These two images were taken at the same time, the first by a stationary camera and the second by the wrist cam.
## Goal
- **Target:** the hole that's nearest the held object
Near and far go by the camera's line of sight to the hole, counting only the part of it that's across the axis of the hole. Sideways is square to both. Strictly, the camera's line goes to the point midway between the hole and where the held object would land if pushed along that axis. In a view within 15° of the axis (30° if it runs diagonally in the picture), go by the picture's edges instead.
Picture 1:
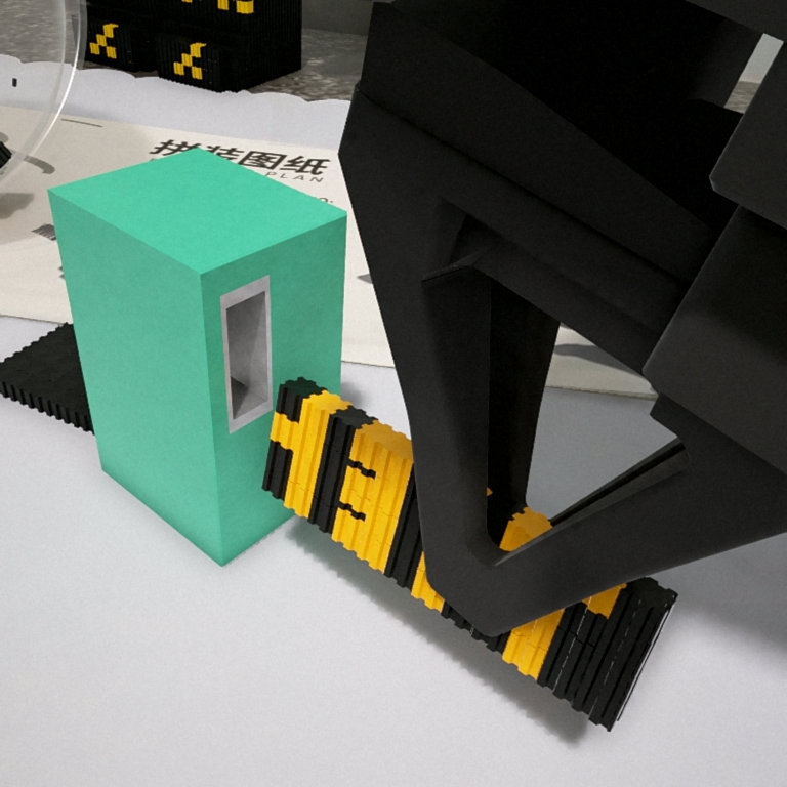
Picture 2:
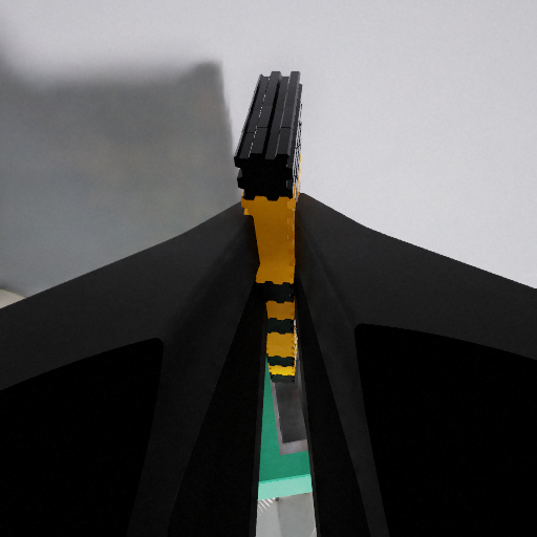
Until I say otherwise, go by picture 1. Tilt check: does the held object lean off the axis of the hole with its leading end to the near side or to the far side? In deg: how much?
Far side, 0.9°
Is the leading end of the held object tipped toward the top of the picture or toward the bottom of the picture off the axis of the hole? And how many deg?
Down, 0.3°
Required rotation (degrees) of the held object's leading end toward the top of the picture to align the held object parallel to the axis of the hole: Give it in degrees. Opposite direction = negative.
0.3
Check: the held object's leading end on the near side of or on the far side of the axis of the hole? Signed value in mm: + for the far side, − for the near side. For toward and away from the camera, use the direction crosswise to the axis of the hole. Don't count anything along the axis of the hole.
8.9
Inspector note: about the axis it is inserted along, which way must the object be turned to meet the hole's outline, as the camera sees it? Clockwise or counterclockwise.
counterclockwise
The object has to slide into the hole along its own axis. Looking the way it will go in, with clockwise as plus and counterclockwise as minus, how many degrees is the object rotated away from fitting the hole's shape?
+13.7°
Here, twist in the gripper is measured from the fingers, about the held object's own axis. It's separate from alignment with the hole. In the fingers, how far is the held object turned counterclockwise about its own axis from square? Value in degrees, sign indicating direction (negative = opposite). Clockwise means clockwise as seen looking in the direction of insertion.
-5.9
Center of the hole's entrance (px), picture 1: [248, 357]
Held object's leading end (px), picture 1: [280, 432]
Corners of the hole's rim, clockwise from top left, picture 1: [225, 308], [265, 290], [268, 400], [232, 420]
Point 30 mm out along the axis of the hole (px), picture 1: [365, 427]
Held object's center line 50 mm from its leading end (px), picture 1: [491, 568]
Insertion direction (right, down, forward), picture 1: [-0.76, -0.43, 0.48]
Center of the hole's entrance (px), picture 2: [290, 397]
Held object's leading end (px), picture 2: [286, 347]
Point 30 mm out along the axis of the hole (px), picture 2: [288, 357]
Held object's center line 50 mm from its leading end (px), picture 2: [281, 240]
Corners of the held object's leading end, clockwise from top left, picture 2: [279, 315], [299, 316], [294, 384], [271, 382]
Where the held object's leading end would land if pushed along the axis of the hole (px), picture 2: [287, 359]
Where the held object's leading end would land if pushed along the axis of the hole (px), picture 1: [247, 411]
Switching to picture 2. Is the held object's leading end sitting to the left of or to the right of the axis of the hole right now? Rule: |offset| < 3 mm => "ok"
ok
